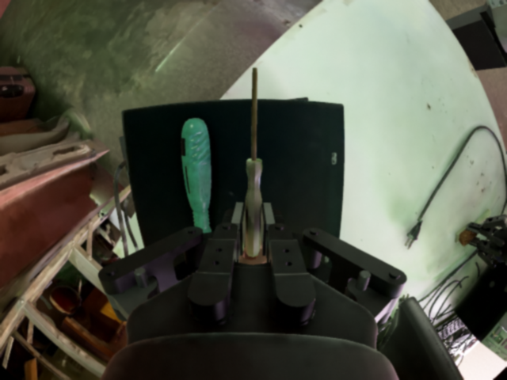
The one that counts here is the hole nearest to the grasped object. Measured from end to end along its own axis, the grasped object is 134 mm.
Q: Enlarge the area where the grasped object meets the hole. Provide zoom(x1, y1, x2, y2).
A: zoom(190, 190, 290, 290)
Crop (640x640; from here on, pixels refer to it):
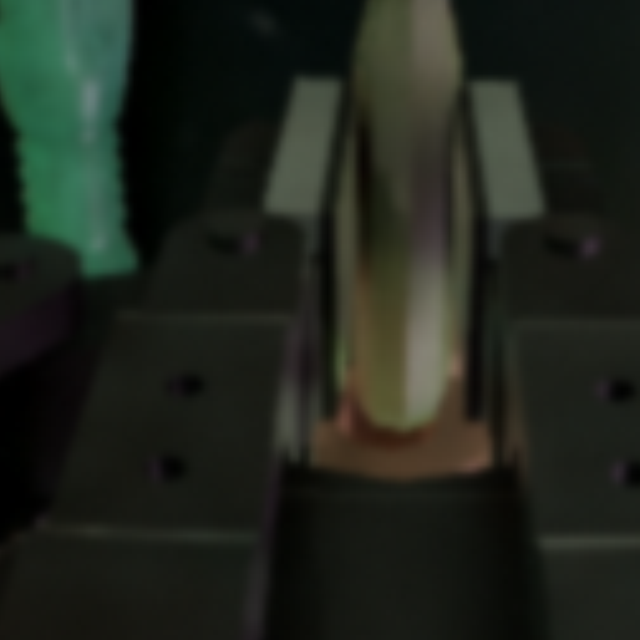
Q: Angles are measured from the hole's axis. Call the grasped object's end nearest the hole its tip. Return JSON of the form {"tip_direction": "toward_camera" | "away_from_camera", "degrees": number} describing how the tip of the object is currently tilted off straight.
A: {"tip_direction": "away_from_camera", "degrees": 8}
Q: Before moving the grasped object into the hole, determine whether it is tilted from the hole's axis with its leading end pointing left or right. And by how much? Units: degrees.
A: 0°
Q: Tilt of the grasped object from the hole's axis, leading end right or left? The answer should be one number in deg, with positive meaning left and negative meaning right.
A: 0
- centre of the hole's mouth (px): x=388, y=419
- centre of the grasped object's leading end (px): x=400, y=402
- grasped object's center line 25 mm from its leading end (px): x=402, y=236
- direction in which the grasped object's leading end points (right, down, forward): [-0.01, 0.91, 0.41]
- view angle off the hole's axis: 57°
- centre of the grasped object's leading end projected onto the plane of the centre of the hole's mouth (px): x=400, y=421
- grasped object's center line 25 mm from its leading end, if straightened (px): x=400, y=222
